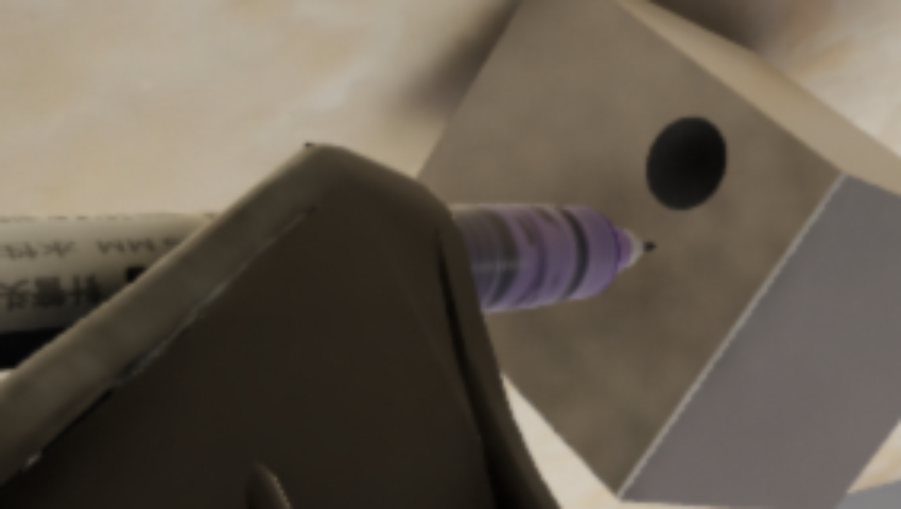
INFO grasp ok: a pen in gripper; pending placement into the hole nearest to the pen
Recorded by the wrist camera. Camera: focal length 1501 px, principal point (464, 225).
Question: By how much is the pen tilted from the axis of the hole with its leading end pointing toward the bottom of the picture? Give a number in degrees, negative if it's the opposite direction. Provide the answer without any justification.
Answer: -9
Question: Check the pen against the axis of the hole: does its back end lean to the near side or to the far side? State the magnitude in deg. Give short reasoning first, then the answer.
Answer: Leading end at (653, 246)
50 mm back along its center line: (356, 268)
If it were straight, that would be at (315, 150)
The difference has a component of 64.1 px to the near side
At about 8.09 px/mm, that's 64.1 / 8.09 = 7.9 mm
Its back end leans asin(7.9 / 50) = 9° that way, so its leading end points to the far side
Answer: near side, 9 deg
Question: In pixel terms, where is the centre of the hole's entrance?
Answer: (685, 163)
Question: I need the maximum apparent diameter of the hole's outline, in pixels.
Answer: 96 px
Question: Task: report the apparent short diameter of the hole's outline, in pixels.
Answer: 78 px
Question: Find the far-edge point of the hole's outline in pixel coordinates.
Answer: (648, 152)
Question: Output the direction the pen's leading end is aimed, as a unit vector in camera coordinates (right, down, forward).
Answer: [0.59, -0.02, 0.81]
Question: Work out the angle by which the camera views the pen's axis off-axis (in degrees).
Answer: 29 deg
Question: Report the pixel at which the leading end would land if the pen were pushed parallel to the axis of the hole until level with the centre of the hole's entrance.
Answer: (665, 249)
